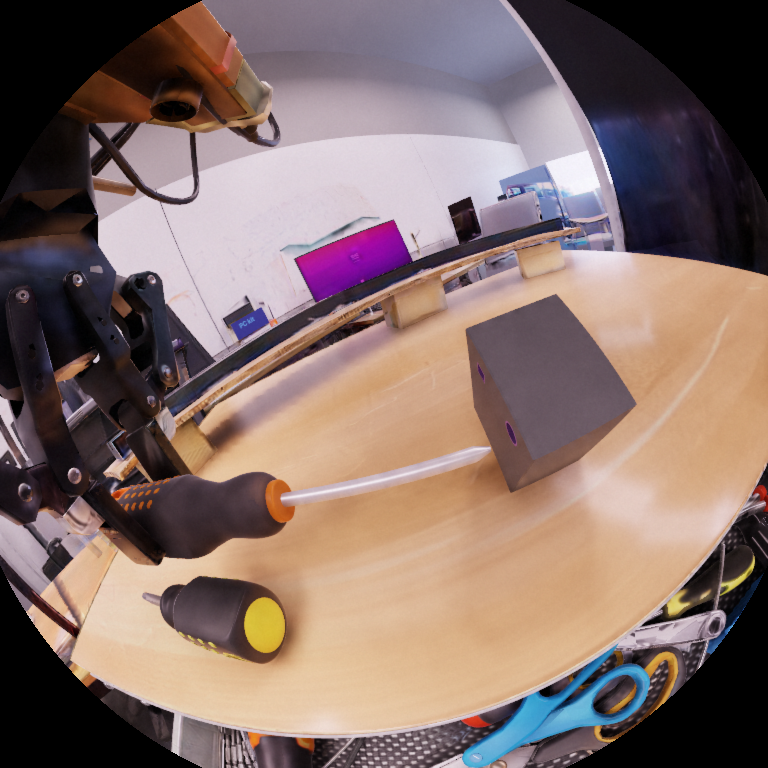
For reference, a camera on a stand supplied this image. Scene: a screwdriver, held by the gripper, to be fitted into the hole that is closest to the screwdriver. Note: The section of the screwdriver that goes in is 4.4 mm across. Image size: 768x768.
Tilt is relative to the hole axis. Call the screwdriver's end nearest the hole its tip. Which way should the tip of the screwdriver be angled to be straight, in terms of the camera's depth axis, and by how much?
Toward the camera, 2°
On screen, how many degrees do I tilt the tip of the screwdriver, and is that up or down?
4°, up
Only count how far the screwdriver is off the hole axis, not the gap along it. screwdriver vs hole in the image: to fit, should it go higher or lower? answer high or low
high
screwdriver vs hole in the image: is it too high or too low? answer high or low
low
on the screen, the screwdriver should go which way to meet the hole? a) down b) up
b
